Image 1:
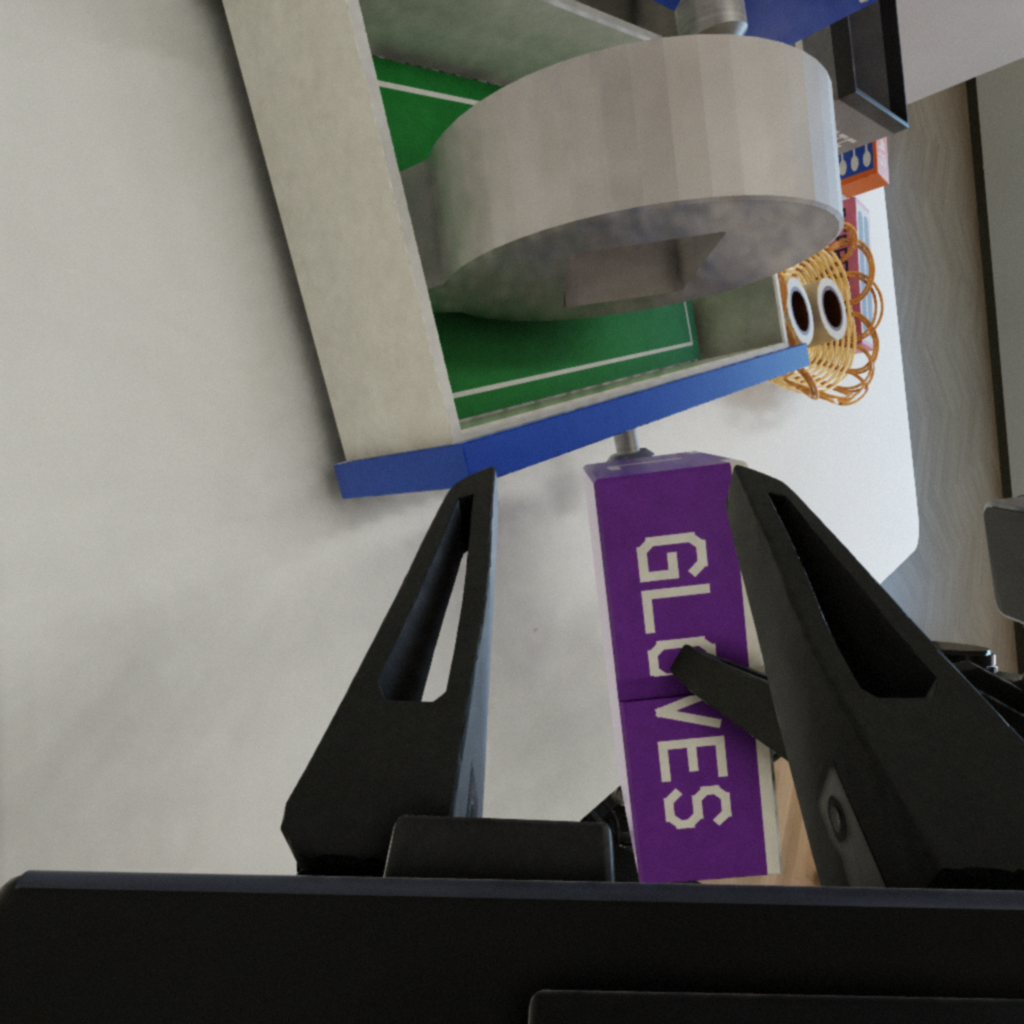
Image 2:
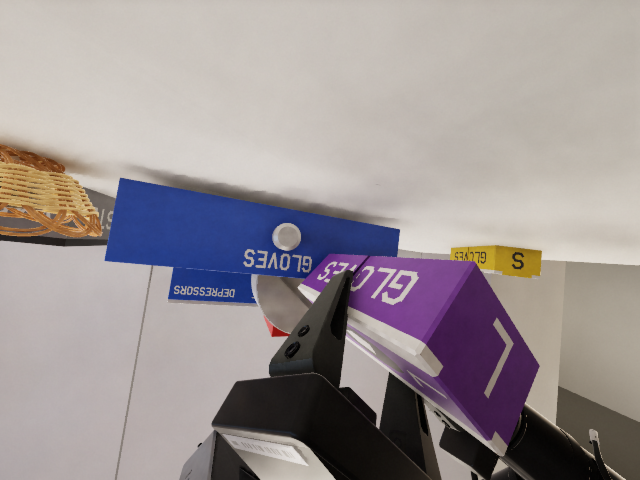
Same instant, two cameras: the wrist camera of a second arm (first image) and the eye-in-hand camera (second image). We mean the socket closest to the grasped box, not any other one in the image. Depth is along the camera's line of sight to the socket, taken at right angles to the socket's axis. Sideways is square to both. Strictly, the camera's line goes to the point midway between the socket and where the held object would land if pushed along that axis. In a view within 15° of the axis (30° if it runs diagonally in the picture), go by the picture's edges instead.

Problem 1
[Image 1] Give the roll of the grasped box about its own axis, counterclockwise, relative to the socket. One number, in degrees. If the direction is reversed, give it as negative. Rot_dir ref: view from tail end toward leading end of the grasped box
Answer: 0
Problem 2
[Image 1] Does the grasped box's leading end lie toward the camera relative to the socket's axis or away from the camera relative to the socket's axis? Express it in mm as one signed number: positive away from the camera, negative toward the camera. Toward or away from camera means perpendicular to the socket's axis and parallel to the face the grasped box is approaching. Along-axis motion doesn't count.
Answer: -1
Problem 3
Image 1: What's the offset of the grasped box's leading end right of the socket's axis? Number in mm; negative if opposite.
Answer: 0
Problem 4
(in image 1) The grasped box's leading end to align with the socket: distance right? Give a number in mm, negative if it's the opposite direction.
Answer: 0
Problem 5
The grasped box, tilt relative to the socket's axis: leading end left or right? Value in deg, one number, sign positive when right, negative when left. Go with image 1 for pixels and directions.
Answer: 0
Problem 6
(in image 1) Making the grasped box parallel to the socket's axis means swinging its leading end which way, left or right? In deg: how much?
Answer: 0°
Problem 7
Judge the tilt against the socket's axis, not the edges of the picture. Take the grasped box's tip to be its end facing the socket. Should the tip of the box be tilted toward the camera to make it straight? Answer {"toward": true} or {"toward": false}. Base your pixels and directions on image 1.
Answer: {"toward": false}
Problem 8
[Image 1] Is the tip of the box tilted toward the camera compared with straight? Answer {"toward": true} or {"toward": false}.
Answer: {"toward": true}
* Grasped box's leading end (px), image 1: [652, 463]
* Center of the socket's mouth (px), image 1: [632, 275]
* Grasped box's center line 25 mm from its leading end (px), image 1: [660, 536]
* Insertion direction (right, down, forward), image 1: [-0.12, -0.99, -0.07]
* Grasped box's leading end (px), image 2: [336, 294]
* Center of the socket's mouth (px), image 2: [310, 282]
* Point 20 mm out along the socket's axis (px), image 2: [316, 285]
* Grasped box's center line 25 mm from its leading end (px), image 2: [350, 301]
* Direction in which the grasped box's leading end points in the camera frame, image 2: [-0.40, 0.04, 0.92]
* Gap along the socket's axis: 62 mm
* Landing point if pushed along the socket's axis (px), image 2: [310, 282]
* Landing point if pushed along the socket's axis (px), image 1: [631, 274]
